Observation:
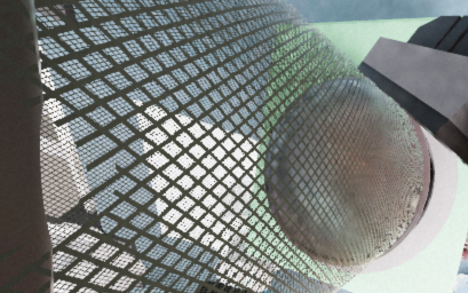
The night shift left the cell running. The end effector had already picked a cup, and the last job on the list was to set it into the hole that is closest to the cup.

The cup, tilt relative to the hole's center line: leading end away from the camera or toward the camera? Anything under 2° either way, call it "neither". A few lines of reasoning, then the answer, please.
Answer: If it were straight, the cup would be seen about 21° from end-on
It's seen about 30° from end-on
Its rear end leans 30 - 21 = 9° away from the camera, so its leading end points toward the camera
Final answer: Toward
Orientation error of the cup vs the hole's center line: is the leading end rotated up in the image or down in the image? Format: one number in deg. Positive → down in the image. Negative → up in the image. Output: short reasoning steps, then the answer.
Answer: Leading end at [333, 173]
50 mm back along its center line: [244, 171]
If it were straight, that would be at [267, 169]
The difference has a component of 4.0 px down in the image
At about 3.62 px/mm, that's 4.0 / 3.62 = 1.1 mm
Its rear end leans asin(1.1 / 50) = 1° that way, so its leading end points up in the image
Final answer: -1
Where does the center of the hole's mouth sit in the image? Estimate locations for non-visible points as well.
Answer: [348, 176]
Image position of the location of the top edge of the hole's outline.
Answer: [354, 94]
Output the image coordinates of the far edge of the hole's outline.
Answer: [280, 171]
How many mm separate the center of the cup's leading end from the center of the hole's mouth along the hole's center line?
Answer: 20.9 mm
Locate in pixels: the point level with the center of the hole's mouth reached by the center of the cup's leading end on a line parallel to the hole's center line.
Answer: [347, 175]
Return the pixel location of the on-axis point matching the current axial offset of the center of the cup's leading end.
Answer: [335, 175]
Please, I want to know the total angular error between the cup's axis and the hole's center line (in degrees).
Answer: 10
